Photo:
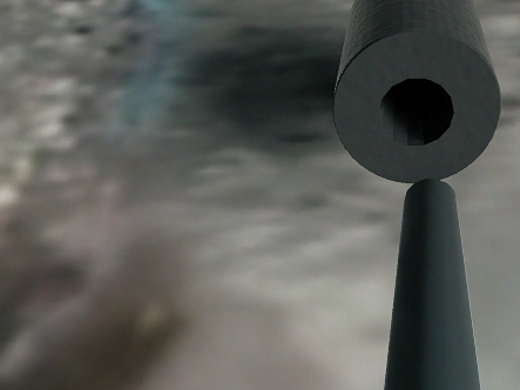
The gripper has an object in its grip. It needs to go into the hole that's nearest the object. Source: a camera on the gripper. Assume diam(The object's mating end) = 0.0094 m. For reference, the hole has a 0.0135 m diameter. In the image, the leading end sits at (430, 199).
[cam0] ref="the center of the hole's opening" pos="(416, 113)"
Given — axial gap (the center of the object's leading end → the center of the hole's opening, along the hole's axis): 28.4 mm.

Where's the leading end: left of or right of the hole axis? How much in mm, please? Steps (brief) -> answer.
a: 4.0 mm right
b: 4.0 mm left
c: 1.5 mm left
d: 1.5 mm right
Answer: Leading end at (430, 199), hole at (416, 113)
Gap along the axis ≈ 28.4 mm
Pushed straight in, it lands at (424, 114)
Its miss has a component of 8.4 px right
Scale that way ≈ 5.56 px/mm
Offset = 8.4 / 5.56 = 1.5 mm
=> d
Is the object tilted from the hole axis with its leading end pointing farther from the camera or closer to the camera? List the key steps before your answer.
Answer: If it were straight, the object would be seen about 33° from end-on
It's seen about 36° from end-on
Its tail end leans 36 - 33 = 3° farther from the camera, so its leading end points closer to the camera
=> Closer
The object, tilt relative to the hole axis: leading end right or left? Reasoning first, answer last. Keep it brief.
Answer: Leading end at (430, 199)
20 mm back along its center line: (431, 296)
If it were straight, that would be at (436, 288)
The difference has a component of 5.3 px left
At about 8.23 px/mm, that's 5.3 / 8.23 = 0.6 mm
Its tail end leans asin(0.6 / 20) = 2° that way, so its leading end points right
=> Right
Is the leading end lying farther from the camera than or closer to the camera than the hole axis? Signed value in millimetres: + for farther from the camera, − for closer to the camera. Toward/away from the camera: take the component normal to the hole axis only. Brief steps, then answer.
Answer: Leading end at (430, 199), hole at (416, 113)
Gap along the axis ≈ 28.4 mm
Pushed straight in, it lands at (424, 114)
Its miss has a component of 2.4 px farther from the camera
Scale that way ≈ 5.06 px/mm
Offset = 2.4 / 5.06 = 0.5 mm
=> 0.5
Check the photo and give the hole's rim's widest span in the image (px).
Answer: 75
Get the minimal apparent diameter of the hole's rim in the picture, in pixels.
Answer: 67
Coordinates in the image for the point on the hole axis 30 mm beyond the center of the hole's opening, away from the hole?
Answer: (420, 203)
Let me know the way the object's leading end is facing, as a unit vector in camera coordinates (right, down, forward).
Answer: [0.09, -0.64, 0.76]
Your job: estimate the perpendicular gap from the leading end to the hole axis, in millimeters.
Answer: 1.6
